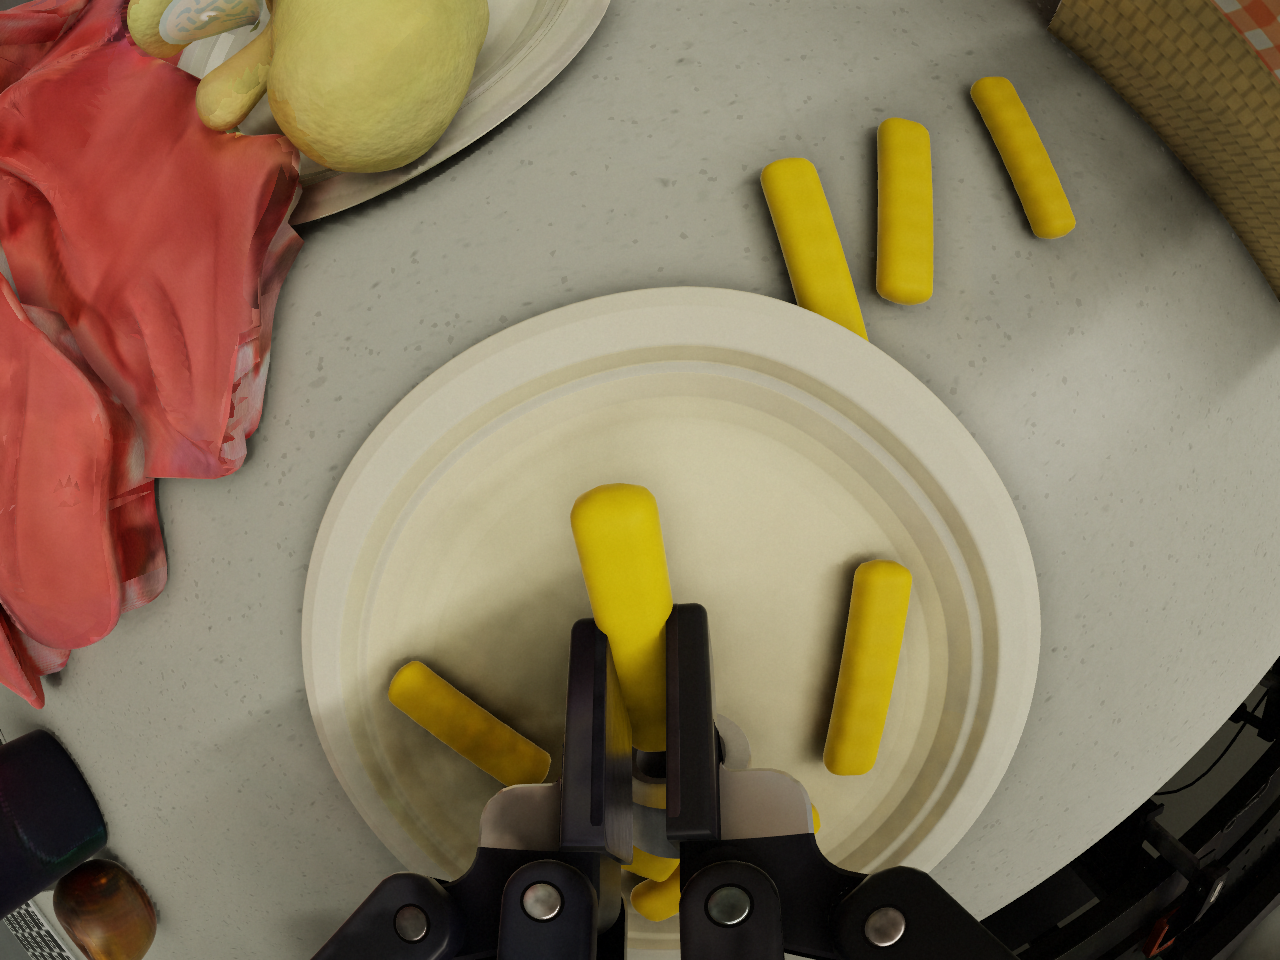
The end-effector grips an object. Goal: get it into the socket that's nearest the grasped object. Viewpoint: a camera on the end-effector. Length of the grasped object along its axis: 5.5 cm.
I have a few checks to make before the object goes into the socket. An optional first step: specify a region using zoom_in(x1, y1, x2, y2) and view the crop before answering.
zoom_in(460, 530, 830, 900)
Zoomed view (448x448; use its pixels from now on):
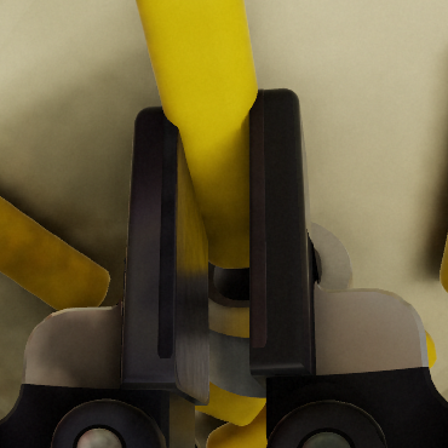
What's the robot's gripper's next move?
Swing the object's tail end 8.0° away from the camera, pivoting on its leading end. Move the object 2.5 mm right. Then guide it straight in.
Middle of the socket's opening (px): (261, 271)
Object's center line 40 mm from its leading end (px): (201, 55)
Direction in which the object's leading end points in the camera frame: [0.15, 0.89, 0.42]
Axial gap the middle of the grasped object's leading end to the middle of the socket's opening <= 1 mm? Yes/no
No
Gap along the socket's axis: 5.1 mm
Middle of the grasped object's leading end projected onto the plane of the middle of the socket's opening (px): (247, 275)
